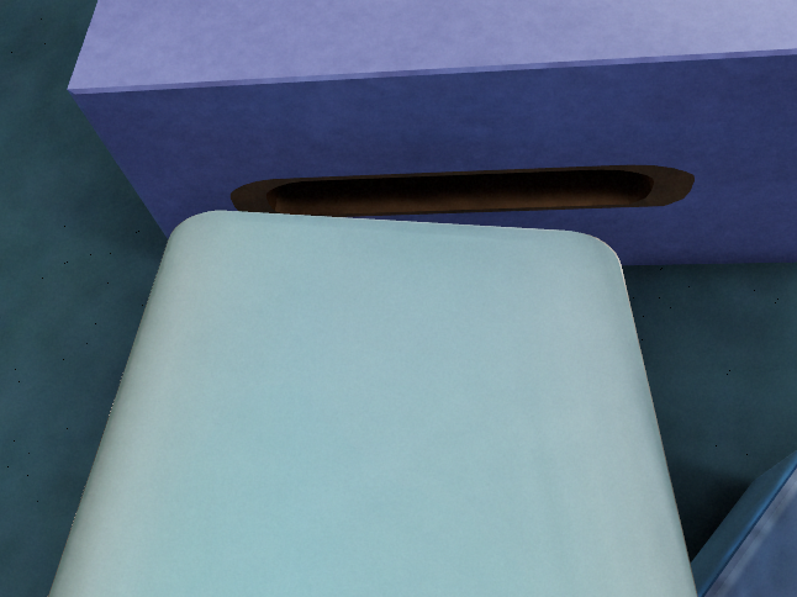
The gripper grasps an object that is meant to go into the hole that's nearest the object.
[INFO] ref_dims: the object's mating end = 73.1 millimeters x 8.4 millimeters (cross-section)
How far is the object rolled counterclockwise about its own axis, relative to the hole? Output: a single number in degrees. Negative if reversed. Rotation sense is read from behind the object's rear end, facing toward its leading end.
-9
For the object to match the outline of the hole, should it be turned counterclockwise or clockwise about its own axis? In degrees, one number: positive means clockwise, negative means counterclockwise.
-9
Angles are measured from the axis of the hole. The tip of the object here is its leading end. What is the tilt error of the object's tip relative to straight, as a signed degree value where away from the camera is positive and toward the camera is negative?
+12°
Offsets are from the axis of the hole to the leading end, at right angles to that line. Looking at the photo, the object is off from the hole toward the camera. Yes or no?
Yes
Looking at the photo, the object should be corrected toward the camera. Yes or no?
No
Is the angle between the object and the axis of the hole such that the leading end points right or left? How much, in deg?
left, 1°
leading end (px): (394, 227)
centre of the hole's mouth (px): (454, 193)
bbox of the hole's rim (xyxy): [269, 169, 653, 215]
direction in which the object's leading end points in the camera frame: [0.03, -0.73, 0.69]
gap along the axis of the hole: 20 mm
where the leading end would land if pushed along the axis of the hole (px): (397, 136)
